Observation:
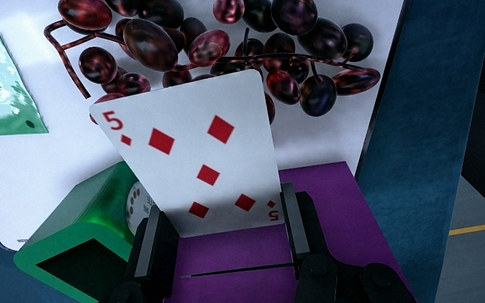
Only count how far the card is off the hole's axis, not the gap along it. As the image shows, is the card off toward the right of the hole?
No
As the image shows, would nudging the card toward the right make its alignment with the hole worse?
No
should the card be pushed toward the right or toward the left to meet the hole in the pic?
toward the right
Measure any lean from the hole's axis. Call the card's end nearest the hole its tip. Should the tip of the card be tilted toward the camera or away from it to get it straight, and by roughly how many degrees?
Toward the camera, 7°
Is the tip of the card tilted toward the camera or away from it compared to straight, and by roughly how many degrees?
Away from the camera, 7°
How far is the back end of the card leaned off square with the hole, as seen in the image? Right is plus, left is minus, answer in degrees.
-4°
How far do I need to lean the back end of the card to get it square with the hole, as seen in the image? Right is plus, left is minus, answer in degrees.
4°
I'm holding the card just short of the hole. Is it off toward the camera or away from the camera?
It's off away from the camera.
